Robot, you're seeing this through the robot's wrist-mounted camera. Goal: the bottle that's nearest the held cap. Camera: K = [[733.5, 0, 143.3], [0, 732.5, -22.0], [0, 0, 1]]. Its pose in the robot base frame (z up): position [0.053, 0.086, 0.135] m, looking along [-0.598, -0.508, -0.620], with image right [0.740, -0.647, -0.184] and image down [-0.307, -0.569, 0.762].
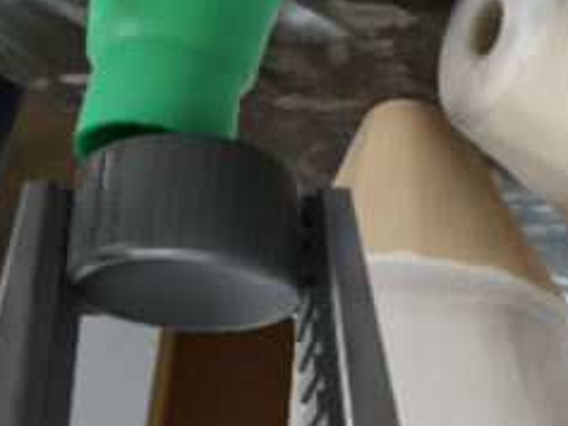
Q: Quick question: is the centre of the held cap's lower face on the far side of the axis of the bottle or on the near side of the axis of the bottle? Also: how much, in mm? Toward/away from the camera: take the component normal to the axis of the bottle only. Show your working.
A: Leading end at (187, 185), bottle at (150, 160)
Gap along the axis ≈ 6.5 mm
Pushed straight on, it lands at (193, 149)
Its miss has a component of 19.5 px to the near side
Scale that way ≈ 2.59 px/mm
Offset = 19.5 / 2.59 = 7.5 mm
=> near side, 7.5 mm
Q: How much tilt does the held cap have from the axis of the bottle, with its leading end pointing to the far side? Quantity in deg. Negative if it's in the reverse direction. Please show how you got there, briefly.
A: Leading end at (187, 185)
10 mm back along its center line: (185, 248)
If it were straight, that would be at (177, 247)
The difference has a component of 0.5 px to the near side
At about 2.29 px/mm, that's 0.5 / 2.29 = 0.2 mm
Its back end leans asin(0.2 / 10) = 1° that way, so its leading end points to the far side
=> 1
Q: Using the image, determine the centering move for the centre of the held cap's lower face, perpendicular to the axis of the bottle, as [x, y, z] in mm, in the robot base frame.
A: [-10.0, -0.8, 0.0]
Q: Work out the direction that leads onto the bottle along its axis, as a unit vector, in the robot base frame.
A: [0.00, 0.00, -1.00]
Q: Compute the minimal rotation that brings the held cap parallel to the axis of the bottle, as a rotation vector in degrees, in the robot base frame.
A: [-4, -5, 0]
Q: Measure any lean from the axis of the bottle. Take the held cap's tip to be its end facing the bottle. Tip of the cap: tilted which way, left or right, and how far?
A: 6° to the left
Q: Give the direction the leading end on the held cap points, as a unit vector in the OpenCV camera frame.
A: [0.07, -0.76, 0.64]
